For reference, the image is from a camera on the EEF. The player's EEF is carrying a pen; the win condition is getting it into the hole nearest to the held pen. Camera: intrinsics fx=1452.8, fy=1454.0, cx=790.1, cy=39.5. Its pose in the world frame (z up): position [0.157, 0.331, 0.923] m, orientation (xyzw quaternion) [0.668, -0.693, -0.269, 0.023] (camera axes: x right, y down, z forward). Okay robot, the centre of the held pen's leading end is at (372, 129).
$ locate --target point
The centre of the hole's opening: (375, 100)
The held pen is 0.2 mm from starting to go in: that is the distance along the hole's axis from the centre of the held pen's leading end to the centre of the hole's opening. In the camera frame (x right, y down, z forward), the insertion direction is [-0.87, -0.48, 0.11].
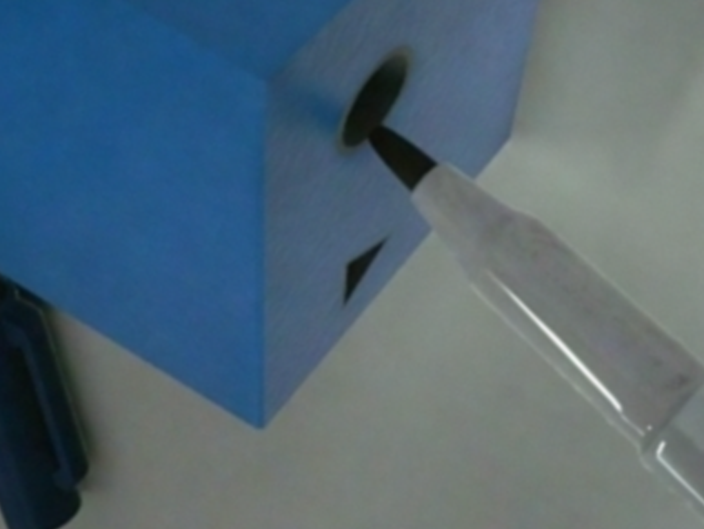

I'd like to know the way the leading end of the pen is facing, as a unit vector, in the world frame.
[0.61, 0.78, -0.14]

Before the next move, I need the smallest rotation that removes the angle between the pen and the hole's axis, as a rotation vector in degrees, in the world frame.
[7, -4, 9]

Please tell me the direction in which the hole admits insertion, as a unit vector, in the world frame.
[0.49, 0.87, 0.00]

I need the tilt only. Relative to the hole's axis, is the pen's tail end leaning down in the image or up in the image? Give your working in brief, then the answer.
Leading end at (372, 129)
30 mm back along its center line: (626, 363)
If it were straight, that would be at (670, 301)
The difference has a component of 75.8 px down in the image
At about 12.19 px/mm, that's 75.8 / 12.19 = 6.2 mm
Its tail end leans asin(6.2 / 30) = 12° that way, so its leading end points up in the image
So: down

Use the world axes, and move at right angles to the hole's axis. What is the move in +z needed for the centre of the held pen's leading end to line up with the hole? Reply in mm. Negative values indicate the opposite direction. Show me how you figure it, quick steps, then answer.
Move down in the image ≈ -2.2 mm, along [-0.66, 0.36, 0.66]
Move away from the camera ≈ -2.7 mm, along [-0.58, 0.32, -0.75]
z: -2.2 × 0.66 + -2.7 × -0.75 = 0.6 mm
So: 0.6

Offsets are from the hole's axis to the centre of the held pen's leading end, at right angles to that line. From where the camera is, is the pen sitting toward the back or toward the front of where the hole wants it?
back

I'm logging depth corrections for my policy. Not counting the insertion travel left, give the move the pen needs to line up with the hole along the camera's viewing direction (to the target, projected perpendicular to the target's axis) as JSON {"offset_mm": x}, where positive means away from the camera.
{"offset_mm": -2.7}

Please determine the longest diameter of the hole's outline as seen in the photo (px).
108 px

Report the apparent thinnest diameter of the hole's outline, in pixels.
35 px

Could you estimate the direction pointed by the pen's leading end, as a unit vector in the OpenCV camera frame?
[-0.75, -0.64, 0.14]

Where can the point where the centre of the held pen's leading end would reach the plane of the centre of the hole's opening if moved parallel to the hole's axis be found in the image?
(370, 128)
